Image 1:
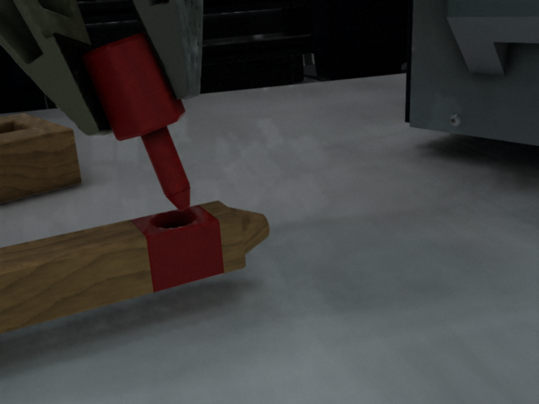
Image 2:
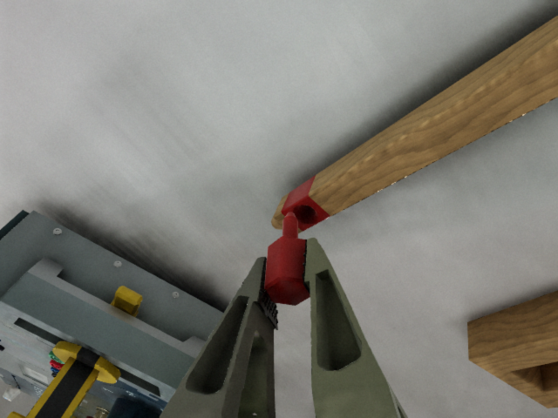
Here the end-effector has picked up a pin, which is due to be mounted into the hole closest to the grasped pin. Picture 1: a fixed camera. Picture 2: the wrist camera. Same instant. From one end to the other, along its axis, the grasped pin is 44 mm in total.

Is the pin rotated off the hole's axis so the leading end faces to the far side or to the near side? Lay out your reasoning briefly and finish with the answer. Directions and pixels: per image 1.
If it were straight, the pin would be seen about 71° from end-on
It's seen about 77° from end-on
Its back end leans 77 - 71 = 6° to the far side, so its leading end points to the near side
Answer: near side
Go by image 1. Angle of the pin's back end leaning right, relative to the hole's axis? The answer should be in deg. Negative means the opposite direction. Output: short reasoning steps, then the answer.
Leading end at (184, 208)
30 mm back along its center line: (140, 97)
If it were straight, that would be at (171, 91)
The difference has a component of 32.1 px left
At about 4.15 px/mm, that's 32.1 / 4.15 = 7.7 mm
Its back end leans asin(7.7 / 30) = 15° that way, so its leading end points right
Answer: -15
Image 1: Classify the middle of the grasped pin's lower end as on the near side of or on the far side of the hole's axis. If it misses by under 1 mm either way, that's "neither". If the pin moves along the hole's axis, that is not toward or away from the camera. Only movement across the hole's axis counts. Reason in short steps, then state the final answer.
Image 1: leading end at (184, 208), hole at (173, 219)
Image 2: leading end at (290, 214), hole at (305, 214)
Let g be the gap along the axis, d the offset away from image 1's camera, and s the offset to the right in image 1
s ≈ 3.2 mm
In image 1 it looks 2.6 mm out along the axis: 0.94 g + 0.34 d = 2.6
In image 2 it looks -6.6 mm across the axis (right is positive): 0.69 d - 0.73 s = -6.6
Solving: g = 5.0 mm, d = -6.2 mm
Answer: near side
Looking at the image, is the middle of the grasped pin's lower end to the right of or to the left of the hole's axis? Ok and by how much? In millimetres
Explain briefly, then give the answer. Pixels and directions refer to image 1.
Leading end at (184, 208), hole at (173, 219)
Gap along the axis ≈ 5.0 mm
Pushed straight in, it lands at (186, 226)
Its miss has a component of 12.3 px right
Scale that way ≈ 3.81 px/mm
Offset = 12.3 / 3.81 = 3.2 mm
Answer: 3.2 mm right
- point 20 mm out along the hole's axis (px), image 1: (164, 147)
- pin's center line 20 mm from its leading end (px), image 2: (289, 245)
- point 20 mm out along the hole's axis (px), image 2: (293, 245)
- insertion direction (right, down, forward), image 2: [0.31, -0.68, 0.67]
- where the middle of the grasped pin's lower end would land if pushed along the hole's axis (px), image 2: (293, 206)
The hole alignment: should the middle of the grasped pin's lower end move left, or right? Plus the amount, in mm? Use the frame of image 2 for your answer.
6.7 mm right
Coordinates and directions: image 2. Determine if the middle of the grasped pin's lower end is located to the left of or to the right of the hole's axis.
left
